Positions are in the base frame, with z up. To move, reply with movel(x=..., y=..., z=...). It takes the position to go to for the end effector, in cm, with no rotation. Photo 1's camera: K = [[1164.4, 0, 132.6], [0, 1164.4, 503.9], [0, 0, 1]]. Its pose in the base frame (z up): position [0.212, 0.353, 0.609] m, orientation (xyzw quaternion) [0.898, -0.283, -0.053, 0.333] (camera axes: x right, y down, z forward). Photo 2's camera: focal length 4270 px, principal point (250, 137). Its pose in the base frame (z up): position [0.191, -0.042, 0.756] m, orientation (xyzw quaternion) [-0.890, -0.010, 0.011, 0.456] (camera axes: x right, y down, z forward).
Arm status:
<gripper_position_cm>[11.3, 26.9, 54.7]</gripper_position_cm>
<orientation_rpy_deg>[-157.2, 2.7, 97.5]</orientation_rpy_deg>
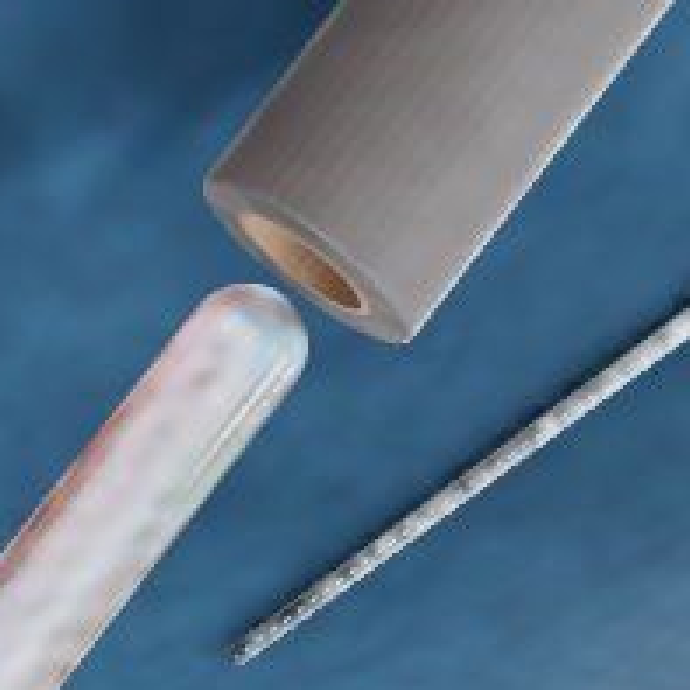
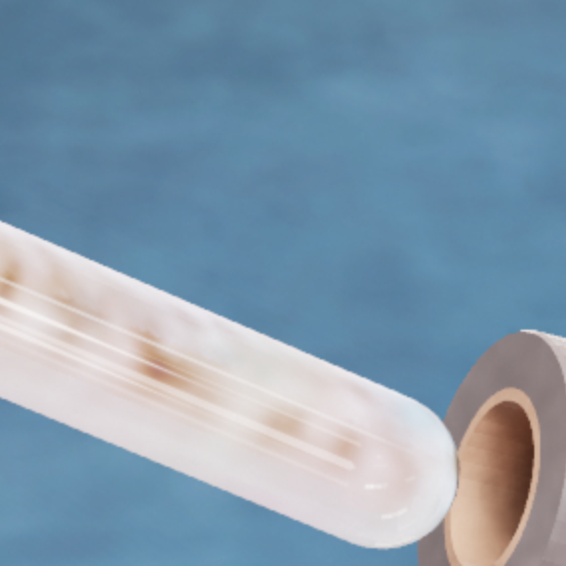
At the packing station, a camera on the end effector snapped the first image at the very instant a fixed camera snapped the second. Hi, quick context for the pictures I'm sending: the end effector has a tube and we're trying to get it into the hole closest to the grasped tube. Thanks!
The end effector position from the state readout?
[11.3, 26.9, 54.7]
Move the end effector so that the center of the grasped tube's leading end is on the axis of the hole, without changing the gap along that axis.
movel(x=11.3, y=27.1, z=54.8)
